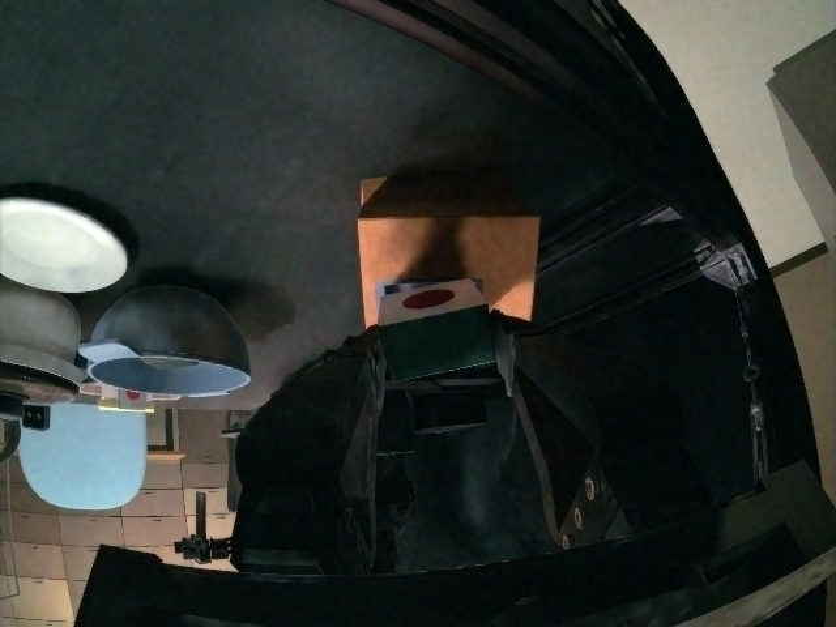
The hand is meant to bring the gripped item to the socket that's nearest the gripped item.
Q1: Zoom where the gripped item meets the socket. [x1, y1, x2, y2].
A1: [350, 240, 530, 420]
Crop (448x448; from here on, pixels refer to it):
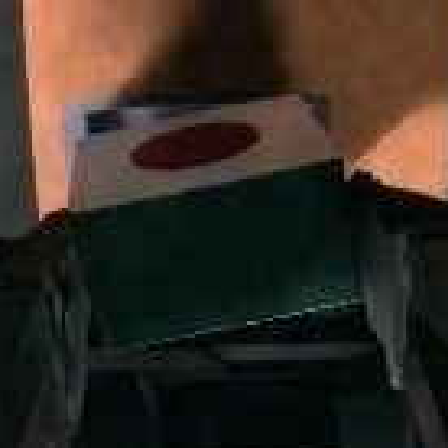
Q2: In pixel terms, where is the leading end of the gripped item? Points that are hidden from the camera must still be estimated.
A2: [199, 174]
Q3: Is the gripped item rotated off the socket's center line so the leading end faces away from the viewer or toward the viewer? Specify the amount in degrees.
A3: Away, 9°
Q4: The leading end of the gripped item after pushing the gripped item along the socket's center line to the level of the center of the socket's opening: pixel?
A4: [197, 167]
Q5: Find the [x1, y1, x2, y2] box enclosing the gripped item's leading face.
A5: [76, 92, 317, 253]
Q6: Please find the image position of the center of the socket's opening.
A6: [197, 167]
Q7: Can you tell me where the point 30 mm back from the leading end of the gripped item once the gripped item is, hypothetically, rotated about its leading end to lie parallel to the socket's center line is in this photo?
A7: [214, 274]
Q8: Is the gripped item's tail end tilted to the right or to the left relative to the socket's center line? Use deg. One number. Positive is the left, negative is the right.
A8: -1
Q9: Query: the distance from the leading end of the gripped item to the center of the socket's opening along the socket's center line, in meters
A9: 0.0026 m
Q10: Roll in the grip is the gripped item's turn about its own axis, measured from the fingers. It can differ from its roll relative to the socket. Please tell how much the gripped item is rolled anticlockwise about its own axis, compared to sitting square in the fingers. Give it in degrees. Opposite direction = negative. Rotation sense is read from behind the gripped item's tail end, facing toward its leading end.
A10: +7
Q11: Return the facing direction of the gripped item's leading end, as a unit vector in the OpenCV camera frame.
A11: [-0.04, -0.31, 0.95]
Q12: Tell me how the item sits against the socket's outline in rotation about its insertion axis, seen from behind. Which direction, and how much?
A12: Counterclockwise, 10 degrees
